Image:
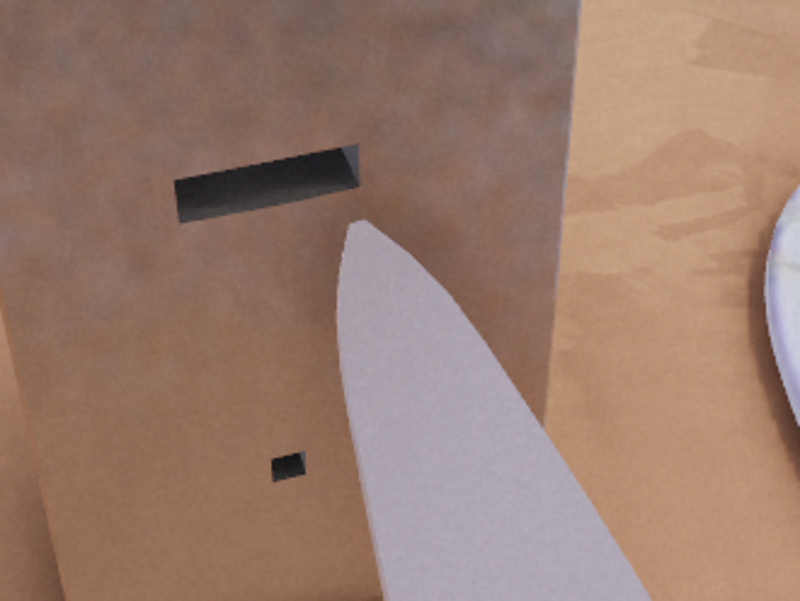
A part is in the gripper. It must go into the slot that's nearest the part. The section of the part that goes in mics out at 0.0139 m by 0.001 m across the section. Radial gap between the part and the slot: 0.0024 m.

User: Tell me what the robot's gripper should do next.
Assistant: Swing the part's back end 3° nearer to the camera, pivoting on its leading end. Roll it 11° anticlockwise, as seen from its back end. Move the part 6.1 mm to the left and 3.6 mm further from the camera. Then guide it straight in.
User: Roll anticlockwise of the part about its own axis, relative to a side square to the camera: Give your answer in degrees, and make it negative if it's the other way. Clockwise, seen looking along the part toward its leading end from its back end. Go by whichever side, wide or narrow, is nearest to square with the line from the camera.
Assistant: -28
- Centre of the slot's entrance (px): [269, 184]
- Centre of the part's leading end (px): [357, 223]
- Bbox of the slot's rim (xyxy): [173, 143, 360, 225]
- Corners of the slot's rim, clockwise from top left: [173, 180], [359, 143], [360, 188], [179, 225]
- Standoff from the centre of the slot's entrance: 13.6 mm
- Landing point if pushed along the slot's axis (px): [315, 133]
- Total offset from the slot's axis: 7.1 mm
